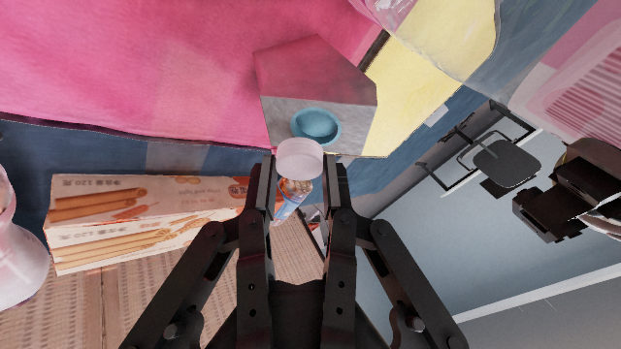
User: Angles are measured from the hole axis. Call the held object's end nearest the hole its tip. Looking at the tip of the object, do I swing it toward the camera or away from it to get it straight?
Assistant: Away
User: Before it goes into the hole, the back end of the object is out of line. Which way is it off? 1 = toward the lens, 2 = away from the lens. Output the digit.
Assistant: 2
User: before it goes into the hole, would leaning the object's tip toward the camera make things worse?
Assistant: yes
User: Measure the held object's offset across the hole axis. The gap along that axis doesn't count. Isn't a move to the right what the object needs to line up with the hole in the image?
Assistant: Yes
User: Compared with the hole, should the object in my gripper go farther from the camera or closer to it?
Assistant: It should go closer to the camera.
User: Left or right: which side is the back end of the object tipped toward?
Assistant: Right
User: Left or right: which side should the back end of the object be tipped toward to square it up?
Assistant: Left
